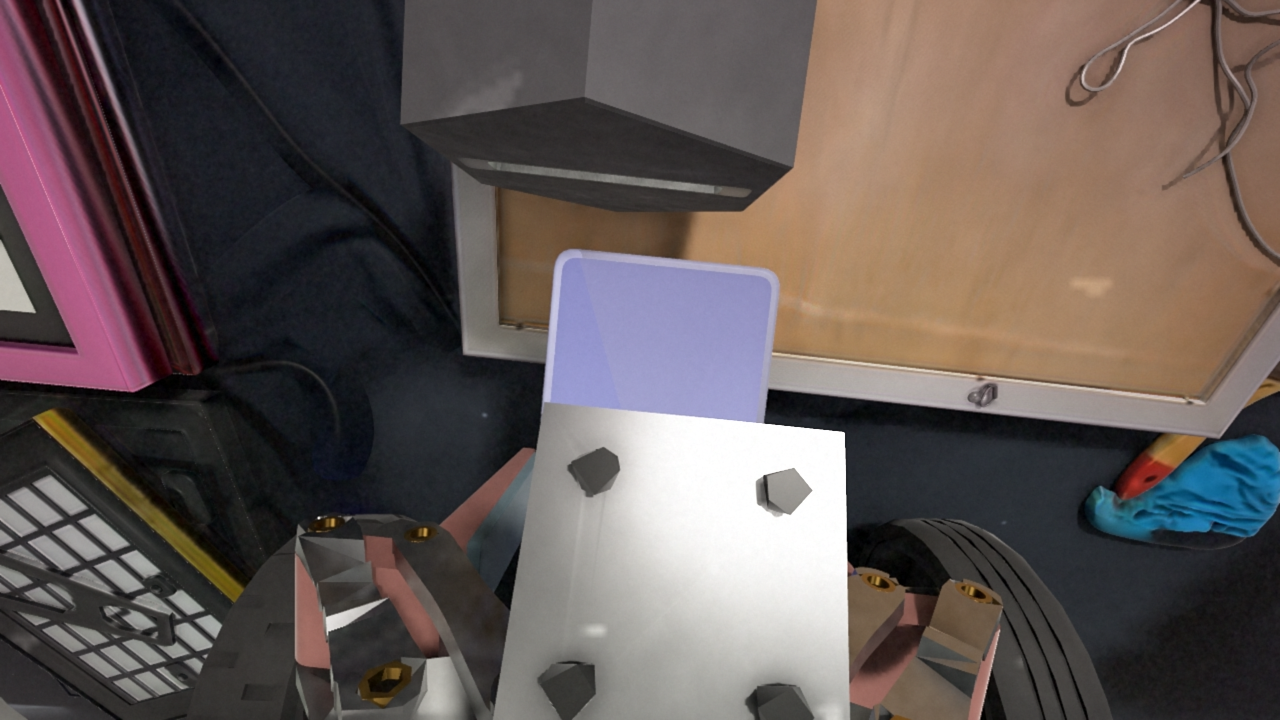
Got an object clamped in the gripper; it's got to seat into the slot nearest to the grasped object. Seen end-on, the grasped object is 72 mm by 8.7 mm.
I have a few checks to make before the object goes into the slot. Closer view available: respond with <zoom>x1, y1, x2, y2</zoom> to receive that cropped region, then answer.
<zoom>320, 0, 990, 670</zoom>
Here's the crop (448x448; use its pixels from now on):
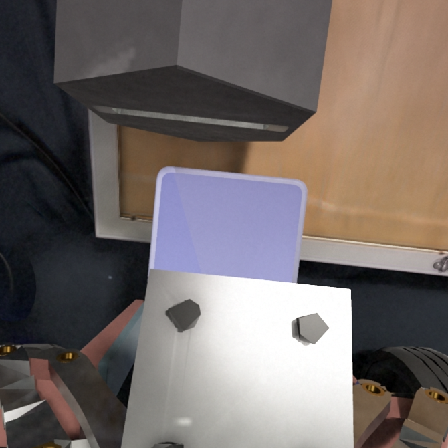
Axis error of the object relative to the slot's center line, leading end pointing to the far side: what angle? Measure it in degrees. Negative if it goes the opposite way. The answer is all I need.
3
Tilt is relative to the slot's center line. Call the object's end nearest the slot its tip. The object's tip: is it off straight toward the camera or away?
Away, by 3°.
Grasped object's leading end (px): [232, 173]
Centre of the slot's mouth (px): [191, 119]
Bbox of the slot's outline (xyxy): [111, 107, 269, 129]
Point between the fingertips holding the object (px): [217, 320]
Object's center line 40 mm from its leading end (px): [224, 255]
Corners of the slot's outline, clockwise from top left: [111, 107], [269, 125], [266, 129], [117, 113]
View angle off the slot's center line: 77°
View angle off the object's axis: 81°
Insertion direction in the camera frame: [0.10, -0.99, -0.13]
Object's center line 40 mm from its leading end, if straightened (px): [224, 254]
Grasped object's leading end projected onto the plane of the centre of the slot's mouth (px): [238, 124]
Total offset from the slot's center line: 22.3 mm
